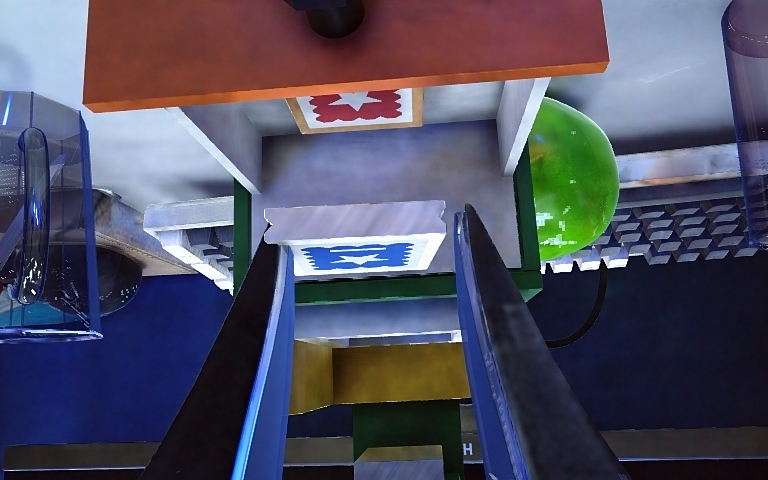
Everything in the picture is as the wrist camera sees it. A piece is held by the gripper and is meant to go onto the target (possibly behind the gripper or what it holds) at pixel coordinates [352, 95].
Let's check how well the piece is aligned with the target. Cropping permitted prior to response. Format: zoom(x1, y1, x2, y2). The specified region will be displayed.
zoom(180, 0, 620, 440)
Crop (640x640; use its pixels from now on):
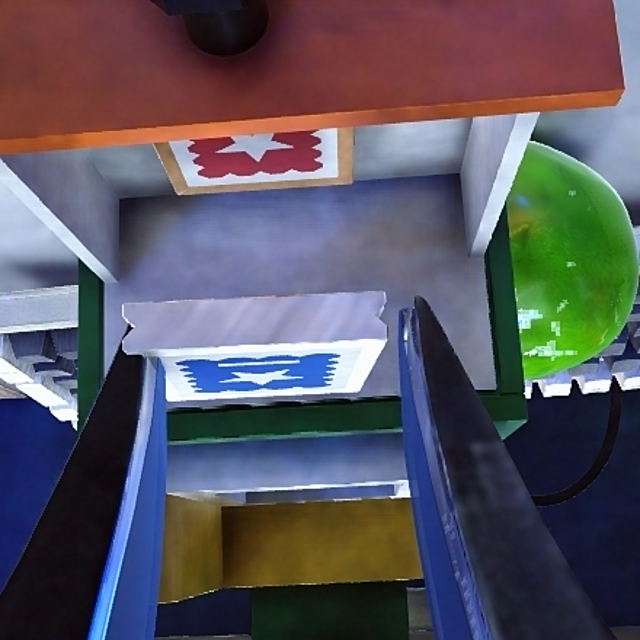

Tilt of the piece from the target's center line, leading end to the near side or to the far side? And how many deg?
near side, 1°

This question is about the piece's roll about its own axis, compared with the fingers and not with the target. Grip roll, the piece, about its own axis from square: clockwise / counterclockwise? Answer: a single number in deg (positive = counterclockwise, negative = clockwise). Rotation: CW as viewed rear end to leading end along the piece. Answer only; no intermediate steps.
-1

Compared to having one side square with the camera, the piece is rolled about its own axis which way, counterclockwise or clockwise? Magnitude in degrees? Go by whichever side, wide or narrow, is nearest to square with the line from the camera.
counterclockwise, 1°

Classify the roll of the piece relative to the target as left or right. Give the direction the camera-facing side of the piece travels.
right

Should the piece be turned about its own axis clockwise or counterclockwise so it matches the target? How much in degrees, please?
counterclockwise, 3°

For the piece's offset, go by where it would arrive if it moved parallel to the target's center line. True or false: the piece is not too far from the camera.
True
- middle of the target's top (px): [251, 138]
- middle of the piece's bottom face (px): [258, 333]
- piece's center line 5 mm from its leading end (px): [260, 368]
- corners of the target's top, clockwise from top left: [117, 76], [355, 60], [351, 185], [173, 196]
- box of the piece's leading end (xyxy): [121, 290, 385, 365]
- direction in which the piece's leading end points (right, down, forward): [-0.05, -0.98, 0.20]
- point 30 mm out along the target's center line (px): [258, 326]
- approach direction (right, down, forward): [-0.05, -0.98, 0.22]
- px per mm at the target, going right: 6.5
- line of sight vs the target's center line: 64°
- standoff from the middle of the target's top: 32 mm
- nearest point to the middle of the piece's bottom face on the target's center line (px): [258, 341]
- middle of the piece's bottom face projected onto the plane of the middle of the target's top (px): [250, 124]
